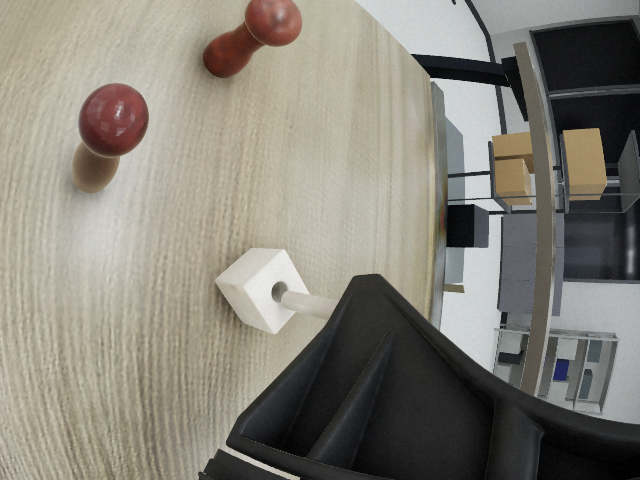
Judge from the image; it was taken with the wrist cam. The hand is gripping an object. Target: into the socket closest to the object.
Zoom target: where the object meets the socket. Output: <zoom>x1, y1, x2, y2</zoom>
<zoom>260, 250, 360, 350</zoom>
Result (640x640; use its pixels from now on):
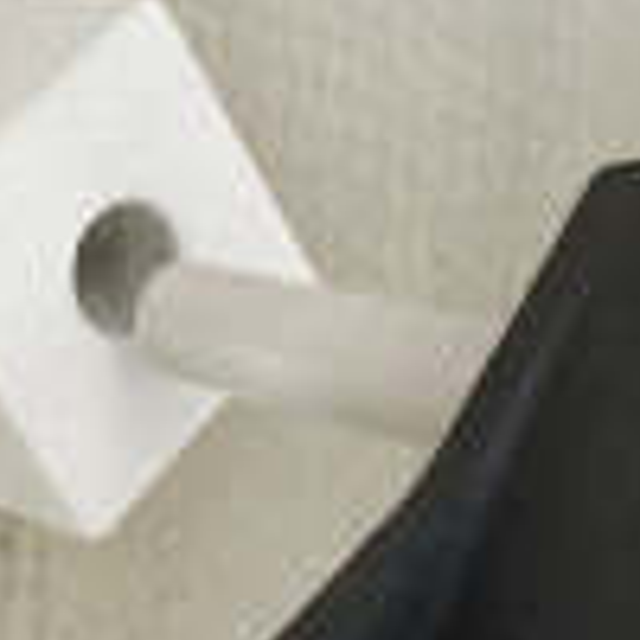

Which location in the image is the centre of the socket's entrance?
(132, 270)

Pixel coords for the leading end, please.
(179, 318)

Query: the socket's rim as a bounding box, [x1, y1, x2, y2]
[76, 200, 185, 340]

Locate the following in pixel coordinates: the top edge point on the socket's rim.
(146, 201)

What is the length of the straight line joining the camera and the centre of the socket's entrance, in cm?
14.8 cm

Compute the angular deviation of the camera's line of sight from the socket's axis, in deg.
40

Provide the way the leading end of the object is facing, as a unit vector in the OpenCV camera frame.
[-0.71, -0.02, 0.70]

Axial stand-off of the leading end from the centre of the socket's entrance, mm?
2.2 mm

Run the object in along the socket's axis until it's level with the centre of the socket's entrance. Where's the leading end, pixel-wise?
(159, 314)

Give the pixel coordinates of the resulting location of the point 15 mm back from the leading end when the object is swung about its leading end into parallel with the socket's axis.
(322, 349)

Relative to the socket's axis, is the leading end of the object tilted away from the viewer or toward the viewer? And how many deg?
0 degrees

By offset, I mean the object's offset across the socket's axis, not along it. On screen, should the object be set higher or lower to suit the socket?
higher

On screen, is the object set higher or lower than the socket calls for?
lower

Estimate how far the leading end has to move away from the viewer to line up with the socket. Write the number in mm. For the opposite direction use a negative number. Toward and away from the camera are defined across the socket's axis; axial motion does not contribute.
-3.4

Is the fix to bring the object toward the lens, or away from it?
Toward the lens, 3.4 mm.
